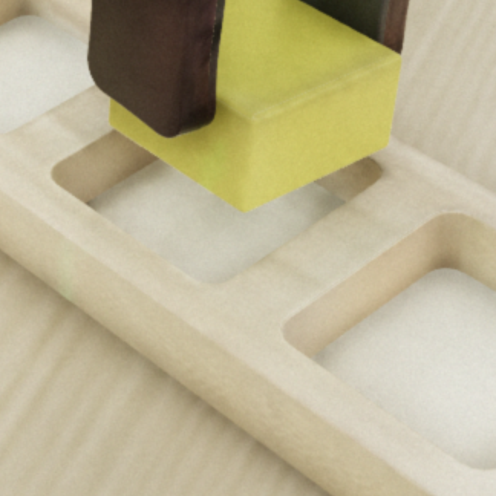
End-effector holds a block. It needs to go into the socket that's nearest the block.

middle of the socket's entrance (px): (215, 171)
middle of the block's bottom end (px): (247, 137)
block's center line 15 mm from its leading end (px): (257, 52)
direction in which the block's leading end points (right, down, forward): [-0.06, 0.83, 0.56]
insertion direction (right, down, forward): [0.04, 0.77, 0.64]
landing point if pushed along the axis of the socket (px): (247, 175)

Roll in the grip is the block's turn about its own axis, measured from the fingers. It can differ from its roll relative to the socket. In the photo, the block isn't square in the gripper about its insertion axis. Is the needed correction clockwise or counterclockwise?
Clockwise

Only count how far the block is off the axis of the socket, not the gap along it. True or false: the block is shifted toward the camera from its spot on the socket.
True

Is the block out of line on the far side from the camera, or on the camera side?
On the camera side, 1.0 mm.

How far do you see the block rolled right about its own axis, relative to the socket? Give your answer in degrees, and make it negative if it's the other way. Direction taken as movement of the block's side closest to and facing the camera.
-1

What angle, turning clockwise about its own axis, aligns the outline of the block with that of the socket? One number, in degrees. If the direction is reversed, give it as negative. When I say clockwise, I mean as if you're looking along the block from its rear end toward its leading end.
-1

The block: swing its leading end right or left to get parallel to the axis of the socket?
right

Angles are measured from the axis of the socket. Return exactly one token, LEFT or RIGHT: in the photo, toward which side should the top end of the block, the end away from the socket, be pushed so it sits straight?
LEFT

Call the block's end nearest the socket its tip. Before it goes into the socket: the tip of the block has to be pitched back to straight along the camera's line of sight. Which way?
Away from the lens

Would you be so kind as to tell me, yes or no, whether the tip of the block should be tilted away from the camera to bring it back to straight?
Yes
